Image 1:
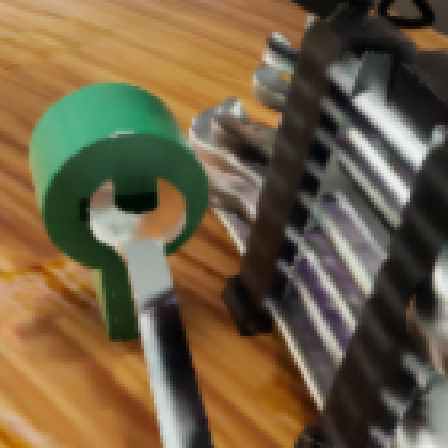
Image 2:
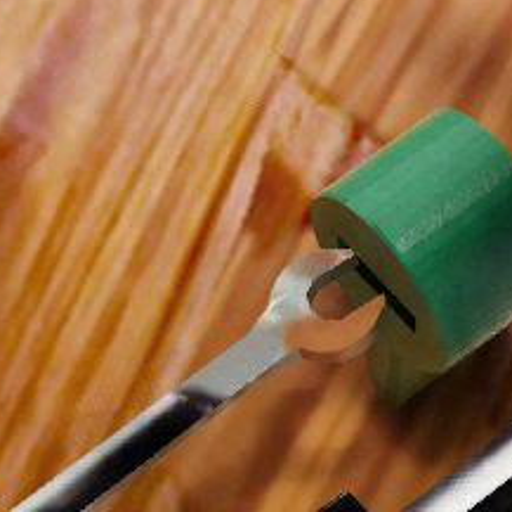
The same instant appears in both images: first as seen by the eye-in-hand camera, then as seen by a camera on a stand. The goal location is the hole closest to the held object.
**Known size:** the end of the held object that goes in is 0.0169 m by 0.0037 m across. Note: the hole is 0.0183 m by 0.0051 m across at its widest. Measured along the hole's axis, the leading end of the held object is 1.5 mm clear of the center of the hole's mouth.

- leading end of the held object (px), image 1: (132, 185)
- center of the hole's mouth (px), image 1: (127, 205)
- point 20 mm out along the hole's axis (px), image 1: (149, 264)
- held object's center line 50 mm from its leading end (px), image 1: (176, 395)
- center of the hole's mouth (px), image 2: (376, 284)
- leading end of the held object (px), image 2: (371, 275)
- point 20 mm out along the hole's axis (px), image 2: (271, 360)
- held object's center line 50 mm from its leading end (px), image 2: (98, 475)
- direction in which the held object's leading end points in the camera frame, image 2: [0.81, -0.58, 0.11]
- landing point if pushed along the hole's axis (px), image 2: (378, 270)
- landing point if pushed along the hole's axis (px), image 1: (130, 182)

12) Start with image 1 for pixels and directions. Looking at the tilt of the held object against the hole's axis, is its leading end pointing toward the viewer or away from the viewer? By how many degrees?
toward, 7°

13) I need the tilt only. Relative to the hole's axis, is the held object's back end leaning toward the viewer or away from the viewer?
away

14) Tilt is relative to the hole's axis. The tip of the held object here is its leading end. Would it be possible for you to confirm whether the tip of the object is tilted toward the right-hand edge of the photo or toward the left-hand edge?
It is tilted toward the right-hand edge.

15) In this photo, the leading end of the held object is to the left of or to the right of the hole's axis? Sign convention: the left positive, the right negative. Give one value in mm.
-2

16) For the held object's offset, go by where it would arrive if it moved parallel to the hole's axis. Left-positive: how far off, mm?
-2 mm

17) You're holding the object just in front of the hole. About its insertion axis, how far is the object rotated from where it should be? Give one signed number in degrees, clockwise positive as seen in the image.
-3°

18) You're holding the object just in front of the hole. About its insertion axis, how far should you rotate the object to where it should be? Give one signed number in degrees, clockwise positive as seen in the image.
+3°

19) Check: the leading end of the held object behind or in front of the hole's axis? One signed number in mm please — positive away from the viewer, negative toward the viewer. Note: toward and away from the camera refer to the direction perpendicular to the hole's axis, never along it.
-5

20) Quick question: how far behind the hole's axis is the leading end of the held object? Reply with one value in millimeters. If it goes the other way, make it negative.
-5

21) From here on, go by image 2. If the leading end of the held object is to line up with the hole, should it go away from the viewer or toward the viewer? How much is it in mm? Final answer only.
away, 5 mm

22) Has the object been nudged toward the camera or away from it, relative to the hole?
Toward it
